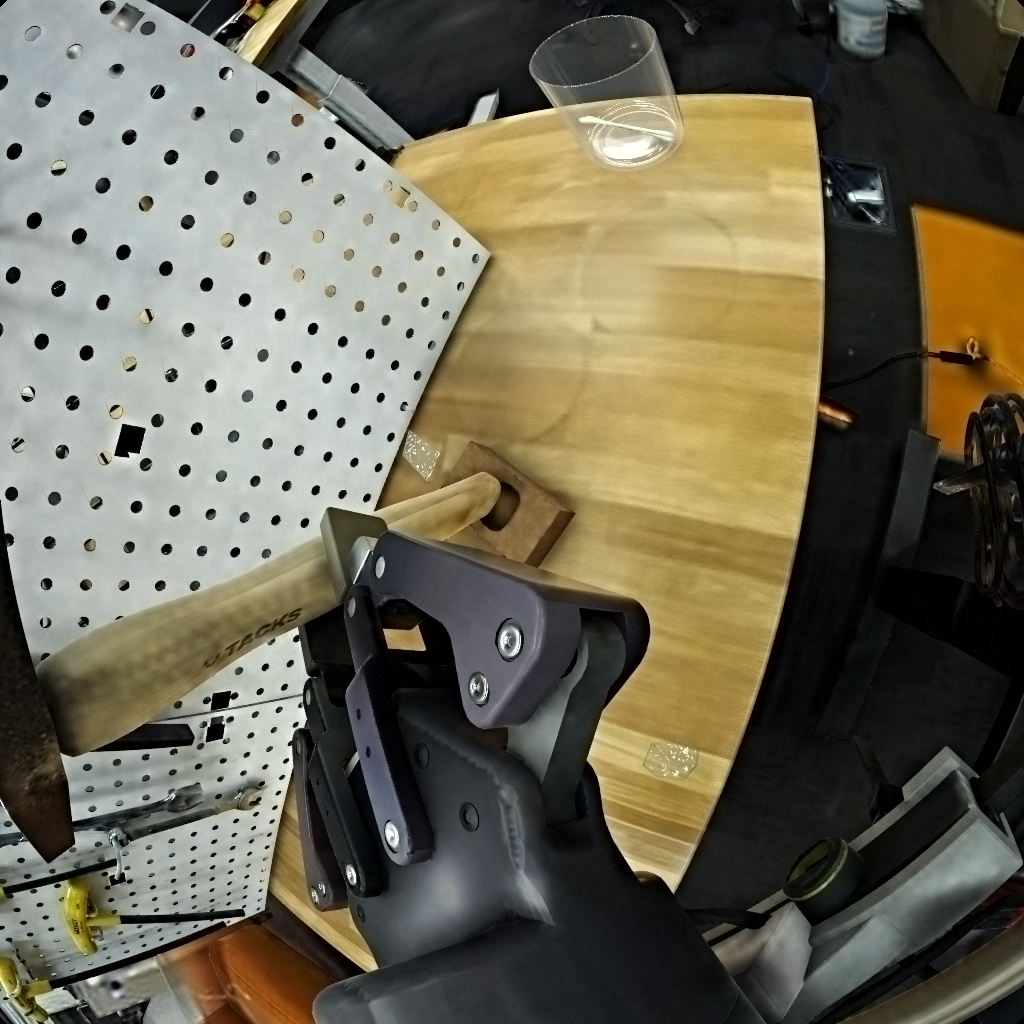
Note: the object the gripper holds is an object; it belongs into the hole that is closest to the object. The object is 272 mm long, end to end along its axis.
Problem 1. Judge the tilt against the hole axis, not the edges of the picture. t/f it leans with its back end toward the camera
true
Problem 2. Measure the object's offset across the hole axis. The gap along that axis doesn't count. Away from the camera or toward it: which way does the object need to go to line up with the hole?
toward
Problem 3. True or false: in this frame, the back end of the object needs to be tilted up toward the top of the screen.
True
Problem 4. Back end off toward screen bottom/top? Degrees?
Toward screen bottom, 13°
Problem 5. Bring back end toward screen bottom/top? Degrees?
Toward screen top, 13°
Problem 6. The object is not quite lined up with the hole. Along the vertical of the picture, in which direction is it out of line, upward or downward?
Upward
